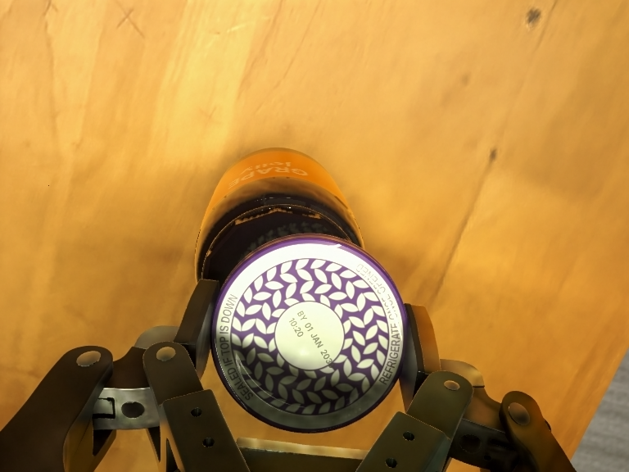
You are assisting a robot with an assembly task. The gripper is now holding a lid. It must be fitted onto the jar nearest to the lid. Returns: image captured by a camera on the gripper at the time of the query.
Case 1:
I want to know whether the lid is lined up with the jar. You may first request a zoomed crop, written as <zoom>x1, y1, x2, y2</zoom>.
<zoom>130, 70, 480, 420</zoom>
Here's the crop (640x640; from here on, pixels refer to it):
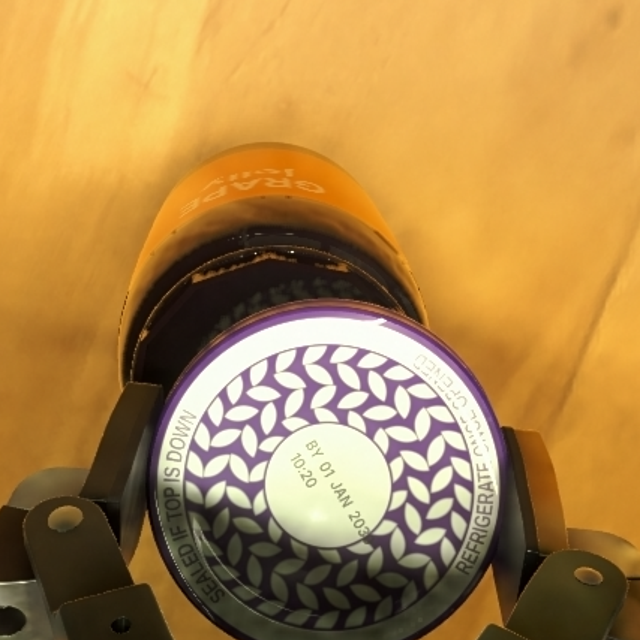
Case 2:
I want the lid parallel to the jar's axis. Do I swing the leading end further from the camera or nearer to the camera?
nearer
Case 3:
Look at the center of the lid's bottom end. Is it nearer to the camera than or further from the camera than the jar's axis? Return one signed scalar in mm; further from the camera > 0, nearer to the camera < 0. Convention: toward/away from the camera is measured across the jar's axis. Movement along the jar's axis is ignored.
9.2
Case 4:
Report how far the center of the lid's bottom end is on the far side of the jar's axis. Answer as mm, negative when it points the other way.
9.2
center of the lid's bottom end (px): (327, 474)
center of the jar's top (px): (279, 403)
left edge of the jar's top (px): (130, 423)
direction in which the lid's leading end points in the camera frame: [-0.01, -0.07, 1.00]
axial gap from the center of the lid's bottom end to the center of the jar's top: 15.9 mm
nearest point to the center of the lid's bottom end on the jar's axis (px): (282, 435)
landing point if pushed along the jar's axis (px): (321, 440)
